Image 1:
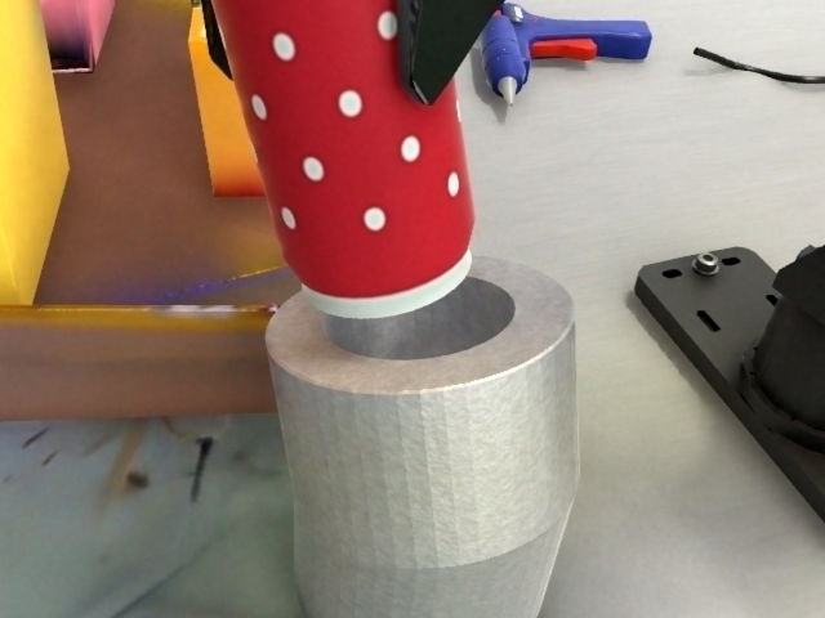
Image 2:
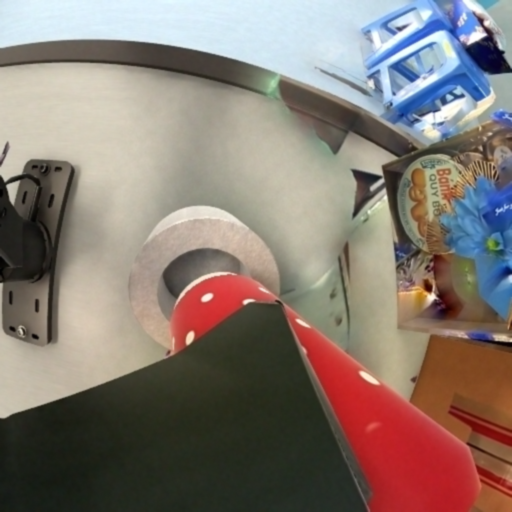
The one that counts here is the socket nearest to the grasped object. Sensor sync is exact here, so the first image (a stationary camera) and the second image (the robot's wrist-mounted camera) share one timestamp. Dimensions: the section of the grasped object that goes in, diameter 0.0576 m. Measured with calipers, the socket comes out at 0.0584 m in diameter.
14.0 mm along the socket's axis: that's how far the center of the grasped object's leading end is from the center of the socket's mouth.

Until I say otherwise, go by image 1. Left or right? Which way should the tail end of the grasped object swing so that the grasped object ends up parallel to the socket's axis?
Right
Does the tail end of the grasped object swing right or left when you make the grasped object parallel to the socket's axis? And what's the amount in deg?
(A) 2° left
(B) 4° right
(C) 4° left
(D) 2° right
B
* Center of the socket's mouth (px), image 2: (206, 295)
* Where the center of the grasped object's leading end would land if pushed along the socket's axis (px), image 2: (215, 304)
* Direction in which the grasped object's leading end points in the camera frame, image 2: [-0.38, -0.23, 0.90]
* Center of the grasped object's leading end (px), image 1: (386, 270)
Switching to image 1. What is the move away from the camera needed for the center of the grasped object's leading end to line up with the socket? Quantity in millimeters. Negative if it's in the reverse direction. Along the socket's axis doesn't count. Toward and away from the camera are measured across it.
-2.8
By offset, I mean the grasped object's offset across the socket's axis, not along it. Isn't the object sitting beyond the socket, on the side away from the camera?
Yes
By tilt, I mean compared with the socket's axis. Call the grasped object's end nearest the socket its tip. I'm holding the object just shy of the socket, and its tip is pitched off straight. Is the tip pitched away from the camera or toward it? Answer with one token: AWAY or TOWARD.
AWAY
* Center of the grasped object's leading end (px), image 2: (219, 316)
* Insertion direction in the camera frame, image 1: [0.10, 0.90, 0.43]
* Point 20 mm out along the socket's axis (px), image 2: (209, 312)
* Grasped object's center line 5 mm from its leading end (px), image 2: (221, 320)
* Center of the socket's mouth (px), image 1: (418, 313)
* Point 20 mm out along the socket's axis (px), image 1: (412, 252)
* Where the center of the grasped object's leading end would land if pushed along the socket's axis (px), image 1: (391, 312)
